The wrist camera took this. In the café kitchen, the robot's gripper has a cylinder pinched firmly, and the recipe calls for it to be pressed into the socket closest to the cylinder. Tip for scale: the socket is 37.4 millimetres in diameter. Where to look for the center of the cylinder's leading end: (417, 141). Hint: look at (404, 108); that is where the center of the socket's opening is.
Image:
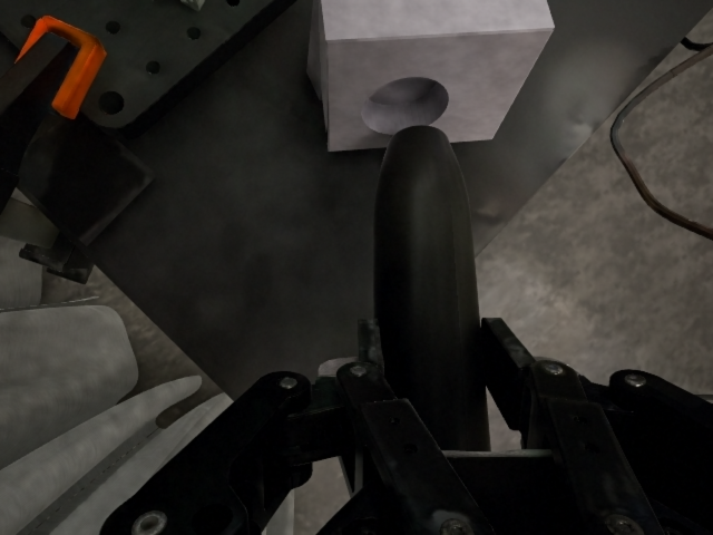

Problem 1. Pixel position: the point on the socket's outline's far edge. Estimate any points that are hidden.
(409, 132)

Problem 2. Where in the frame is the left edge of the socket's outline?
(361, 118)

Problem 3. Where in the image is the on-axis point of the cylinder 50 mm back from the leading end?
(422, 251)

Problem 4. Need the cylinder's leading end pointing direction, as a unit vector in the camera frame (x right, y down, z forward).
[0.00, -0.95, 0.31]

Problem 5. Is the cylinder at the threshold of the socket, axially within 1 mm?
No

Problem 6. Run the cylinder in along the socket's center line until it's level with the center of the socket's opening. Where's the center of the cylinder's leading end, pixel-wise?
(413, 117)

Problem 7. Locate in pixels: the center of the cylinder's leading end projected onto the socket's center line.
(409, 132)

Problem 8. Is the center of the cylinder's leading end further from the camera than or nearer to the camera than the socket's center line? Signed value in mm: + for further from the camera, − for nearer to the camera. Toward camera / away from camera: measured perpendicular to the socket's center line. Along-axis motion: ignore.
8

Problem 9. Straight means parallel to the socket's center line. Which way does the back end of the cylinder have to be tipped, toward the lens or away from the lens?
Away from the lens

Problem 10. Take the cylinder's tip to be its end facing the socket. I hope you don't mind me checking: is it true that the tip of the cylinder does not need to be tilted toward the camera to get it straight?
No
